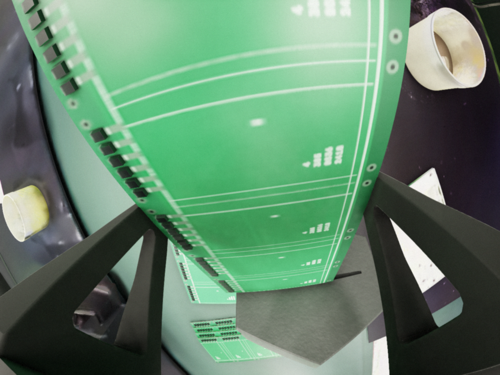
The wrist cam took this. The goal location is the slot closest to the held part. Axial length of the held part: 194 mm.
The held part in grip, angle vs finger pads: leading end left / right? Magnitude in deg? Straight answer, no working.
Right, 0.3°
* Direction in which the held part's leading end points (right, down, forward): [0.18, 0.63, 0.76]
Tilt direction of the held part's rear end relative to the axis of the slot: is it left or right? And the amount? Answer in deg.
Right, 0.1°
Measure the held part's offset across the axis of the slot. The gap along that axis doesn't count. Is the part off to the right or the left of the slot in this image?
The left
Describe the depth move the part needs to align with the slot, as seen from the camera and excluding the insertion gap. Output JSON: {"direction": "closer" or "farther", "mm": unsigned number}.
{"direction": "farther", "mm": 5.3}
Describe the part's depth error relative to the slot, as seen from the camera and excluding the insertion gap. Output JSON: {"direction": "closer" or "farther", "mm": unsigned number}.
{"direction": "closer", "mm": 5.3}
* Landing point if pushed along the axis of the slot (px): (279, 289)
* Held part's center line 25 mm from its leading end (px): (276, 279)
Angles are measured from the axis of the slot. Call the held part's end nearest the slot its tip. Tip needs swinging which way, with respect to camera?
Toward the camera.
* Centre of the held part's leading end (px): (279, 288)
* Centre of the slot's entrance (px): (309, 281)
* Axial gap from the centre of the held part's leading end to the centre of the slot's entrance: 0.0012 m
